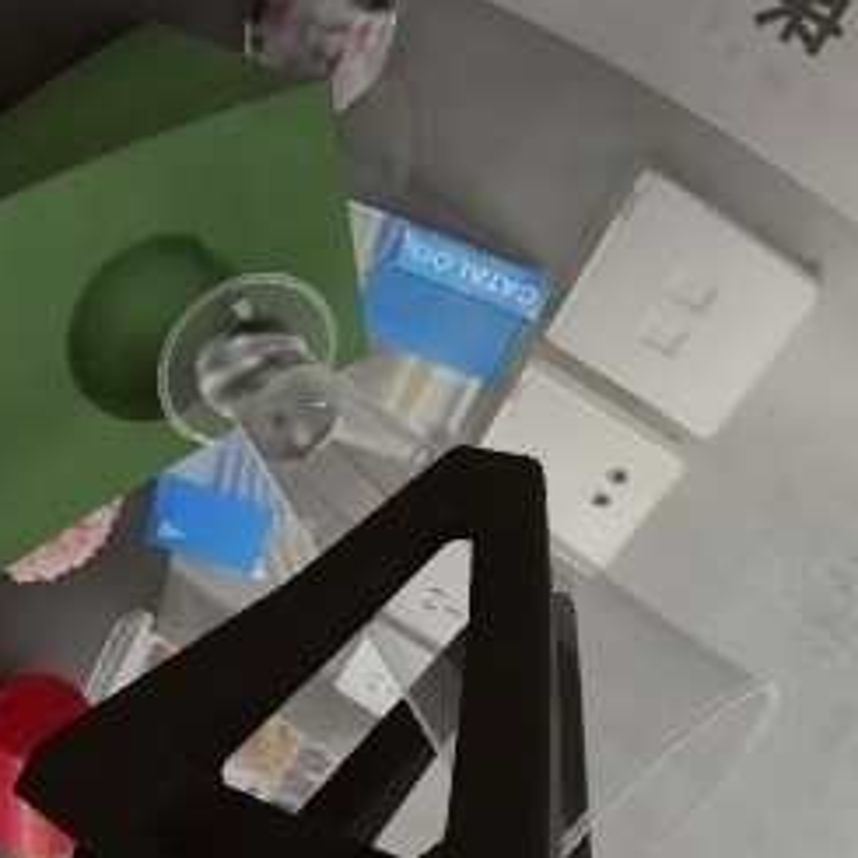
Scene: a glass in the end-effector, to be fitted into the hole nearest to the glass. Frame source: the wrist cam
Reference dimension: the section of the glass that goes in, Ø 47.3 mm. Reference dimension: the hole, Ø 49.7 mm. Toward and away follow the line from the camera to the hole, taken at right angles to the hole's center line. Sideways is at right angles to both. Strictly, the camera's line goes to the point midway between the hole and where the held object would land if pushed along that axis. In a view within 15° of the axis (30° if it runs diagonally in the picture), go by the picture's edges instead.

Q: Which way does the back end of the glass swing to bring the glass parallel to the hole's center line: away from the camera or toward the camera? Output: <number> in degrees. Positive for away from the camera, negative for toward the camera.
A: 4

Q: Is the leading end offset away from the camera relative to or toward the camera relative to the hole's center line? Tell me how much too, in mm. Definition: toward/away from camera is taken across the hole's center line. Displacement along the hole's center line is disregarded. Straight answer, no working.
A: Away, 15.1 mm
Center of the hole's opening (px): (161, 330)
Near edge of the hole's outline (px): (87, 281)
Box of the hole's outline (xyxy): [67, 233, 246, 422]
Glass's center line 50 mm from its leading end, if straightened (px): (379, 451)
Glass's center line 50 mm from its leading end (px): (348, 470)
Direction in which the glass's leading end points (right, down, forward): [-0.54, -0.58, 0.61]
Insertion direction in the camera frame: [-0.66, -0.49, 0.57]
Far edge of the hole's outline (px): (225, 374)
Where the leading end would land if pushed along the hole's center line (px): (214, 339)
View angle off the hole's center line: 32°
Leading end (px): (249, 363)

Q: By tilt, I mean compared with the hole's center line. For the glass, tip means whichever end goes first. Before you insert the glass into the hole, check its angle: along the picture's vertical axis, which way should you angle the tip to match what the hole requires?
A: Down

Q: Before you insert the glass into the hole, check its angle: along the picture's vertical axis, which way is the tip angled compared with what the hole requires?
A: Up
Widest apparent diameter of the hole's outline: 201 px
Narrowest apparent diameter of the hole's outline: 165 px
